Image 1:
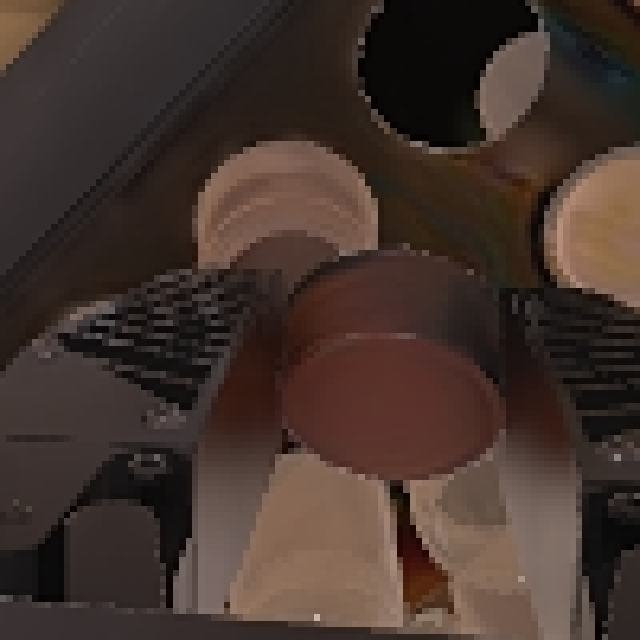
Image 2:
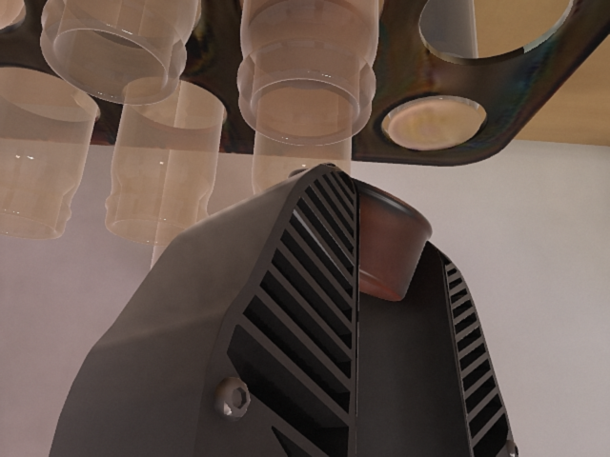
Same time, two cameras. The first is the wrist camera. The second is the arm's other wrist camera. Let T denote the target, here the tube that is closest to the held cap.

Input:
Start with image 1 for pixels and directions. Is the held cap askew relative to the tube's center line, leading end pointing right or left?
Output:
Right
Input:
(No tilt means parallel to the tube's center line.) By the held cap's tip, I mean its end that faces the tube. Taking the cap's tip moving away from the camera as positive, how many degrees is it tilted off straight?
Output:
-19.3°
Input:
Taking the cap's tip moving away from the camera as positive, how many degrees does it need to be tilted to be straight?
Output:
19.3°
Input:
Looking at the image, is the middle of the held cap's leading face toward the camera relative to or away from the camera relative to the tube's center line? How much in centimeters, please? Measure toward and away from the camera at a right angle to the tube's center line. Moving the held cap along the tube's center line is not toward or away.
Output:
0.16 cm toward
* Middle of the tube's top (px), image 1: x=291, y=300
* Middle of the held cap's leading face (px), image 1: x=395, y=326
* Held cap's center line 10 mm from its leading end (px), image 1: x=391, y=383
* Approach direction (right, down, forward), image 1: [0.01, -0.29, 0.96]
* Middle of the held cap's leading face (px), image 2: x=358, y=204
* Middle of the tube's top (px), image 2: x=304, y=115
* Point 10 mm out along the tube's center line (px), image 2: x=301, y=161
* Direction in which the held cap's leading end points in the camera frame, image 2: [0.40, -0.90, 0.17]
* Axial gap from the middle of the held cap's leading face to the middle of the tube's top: 1.51 cm
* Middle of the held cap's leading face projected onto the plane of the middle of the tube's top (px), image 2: x=359, y=138
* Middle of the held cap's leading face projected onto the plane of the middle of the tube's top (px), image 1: x=384, y=278
